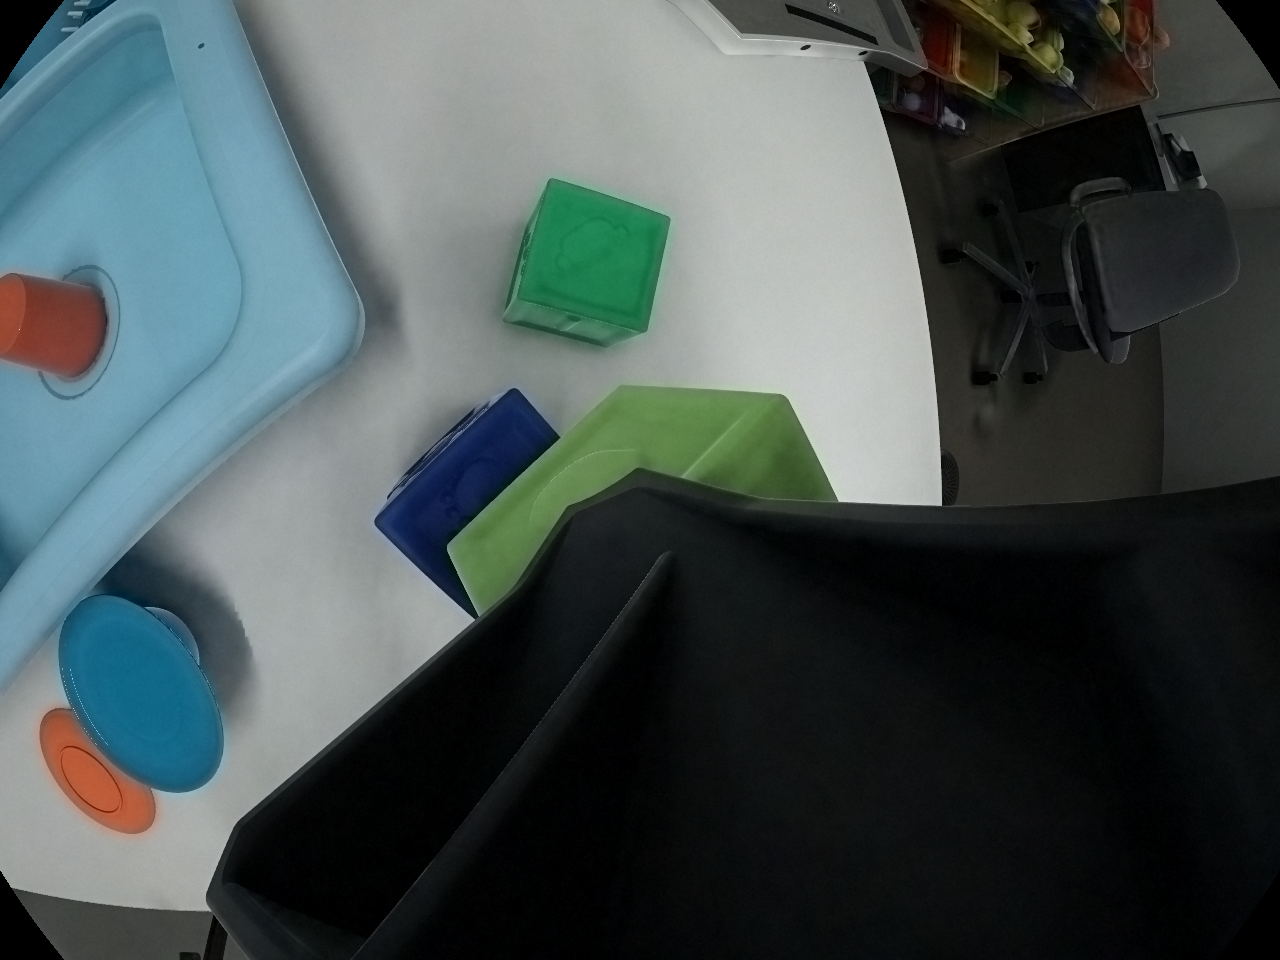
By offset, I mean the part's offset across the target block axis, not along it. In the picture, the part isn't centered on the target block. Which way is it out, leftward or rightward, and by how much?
Rightward, 19.7 mm
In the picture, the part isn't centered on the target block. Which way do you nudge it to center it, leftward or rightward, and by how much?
Leftward, 19.7 mm
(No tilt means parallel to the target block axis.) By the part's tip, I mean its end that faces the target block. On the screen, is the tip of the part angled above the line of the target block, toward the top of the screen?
Yes
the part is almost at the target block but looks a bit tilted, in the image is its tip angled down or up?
its tip is angled up.
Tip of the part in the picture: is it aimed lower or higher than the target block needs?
higher
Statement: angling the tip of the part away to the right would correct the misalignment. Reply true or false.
true
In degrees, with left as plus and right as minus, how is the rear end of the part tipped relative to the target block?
-7°
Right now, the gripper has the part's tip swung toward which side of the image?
Left
